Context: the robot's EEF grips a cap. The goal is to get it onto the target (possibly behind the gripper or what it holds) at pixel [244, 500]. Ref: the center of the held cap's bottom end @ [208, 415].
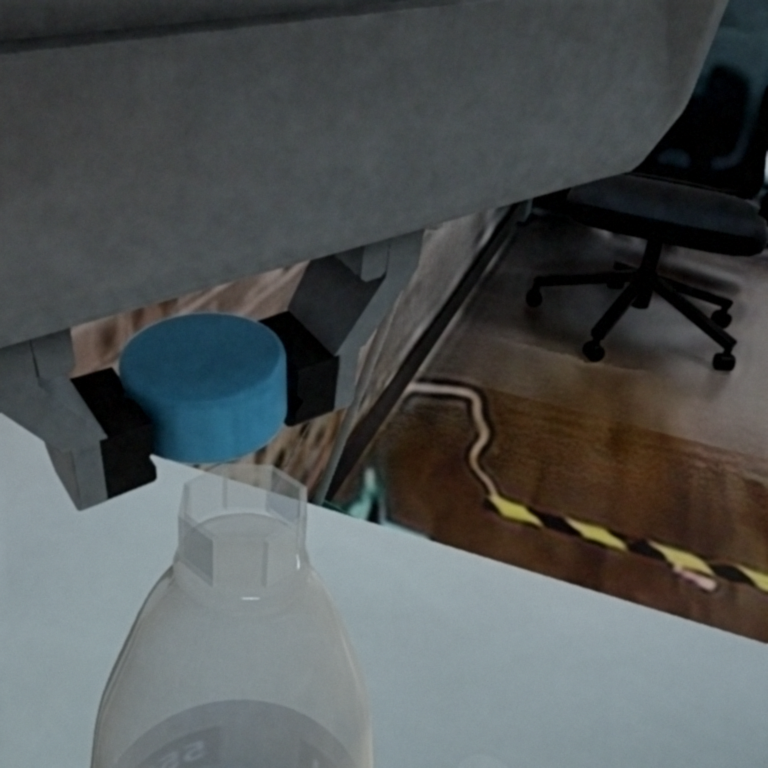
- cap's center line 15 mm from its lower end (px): [202, 352]
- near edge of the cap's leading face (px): [206, 467]
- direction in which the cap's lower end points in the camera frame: [-0.05, 0.81, 0.58]
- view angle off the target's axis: 52 degrees
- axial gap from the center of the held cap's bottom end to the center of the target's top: 10.4 mm
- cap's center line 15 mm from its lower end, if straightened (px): [208, 348]
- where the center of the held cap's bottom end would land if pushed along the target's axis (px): [207, 458]
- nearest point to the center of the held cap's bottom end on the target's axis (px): [245, 456]

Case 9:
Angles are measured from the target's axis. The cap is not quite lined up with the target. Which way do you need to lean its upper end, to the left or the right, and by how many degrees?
To the right, 4°

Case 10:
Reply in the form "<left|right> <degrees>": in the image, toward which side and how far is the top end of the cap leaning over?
left 4

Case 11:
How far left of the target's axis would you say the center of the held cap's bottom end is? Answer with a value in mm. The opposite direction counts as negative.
7.2

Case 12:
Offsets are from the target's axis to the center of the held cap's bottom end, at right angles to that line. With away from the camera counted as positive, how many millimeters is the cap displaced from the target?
13.8 mm

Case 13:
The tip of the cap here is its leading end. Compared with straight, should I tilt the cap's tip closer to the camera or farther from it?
Closer to the camera.

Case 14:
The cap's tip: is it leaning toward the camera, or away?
away
